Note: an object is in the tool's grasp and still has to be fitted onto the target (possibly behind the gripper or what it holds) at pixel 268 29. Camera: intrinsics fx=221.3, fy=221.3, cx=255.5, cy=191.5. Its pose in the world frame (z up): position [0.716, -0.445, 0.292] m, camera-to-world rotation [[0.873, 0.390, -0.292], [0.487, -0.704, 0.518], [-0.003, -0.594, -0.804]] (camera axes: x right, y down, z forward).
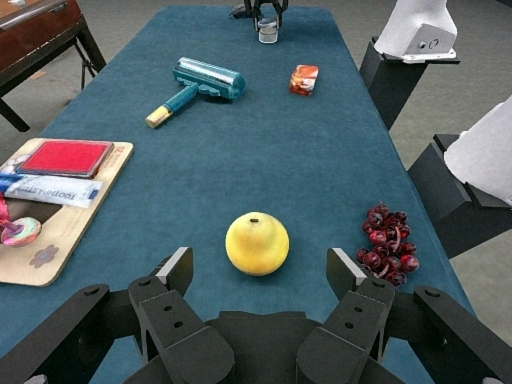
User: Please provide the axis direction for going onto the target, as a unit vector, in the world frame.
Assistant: [0.00, 0.00, -1.00]
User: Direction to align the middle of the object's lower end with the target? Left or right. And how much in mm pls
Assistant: Can't tell exactly from this view: somewhere between 4 mm left and 10 mm right. I'd look again from closer, or from another side.
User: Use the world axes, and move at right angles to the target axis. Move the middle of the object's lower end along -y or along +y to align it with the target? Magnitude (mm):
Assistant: Can't tell exactly from this view: probably between 2 mm +y and 26 mm +y. A closer look or another angle would help.
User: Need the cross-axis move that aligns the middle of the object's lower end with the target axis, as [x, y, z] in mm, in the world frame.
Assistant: [-2.8, 12.3, 0.0]
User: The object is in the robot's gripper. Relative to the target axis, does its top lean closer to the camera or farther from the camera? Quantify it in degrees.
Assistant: 0°
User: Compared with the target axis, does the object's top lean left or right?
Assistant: left
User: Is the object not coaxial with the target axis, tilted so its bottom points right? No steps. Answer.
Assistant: yes
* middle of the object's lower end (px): (267, 24)
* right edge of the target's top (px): (277, 29)
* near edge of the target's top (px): (268, 33)
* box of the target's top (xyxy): [259, 26, 277, 33]
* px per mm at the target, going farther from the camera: 0.1
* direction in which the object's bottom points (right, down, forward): [0.17, 0.59, 0.79]
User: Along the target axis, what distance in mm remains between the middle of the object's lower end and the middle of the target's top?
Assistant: Hard to tell from this far: roughly 0 to 55 mm. A closer look would help.
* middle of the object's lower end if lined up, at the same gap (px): (268, 22)
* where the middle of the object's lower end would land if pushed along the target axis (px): (267, 31)
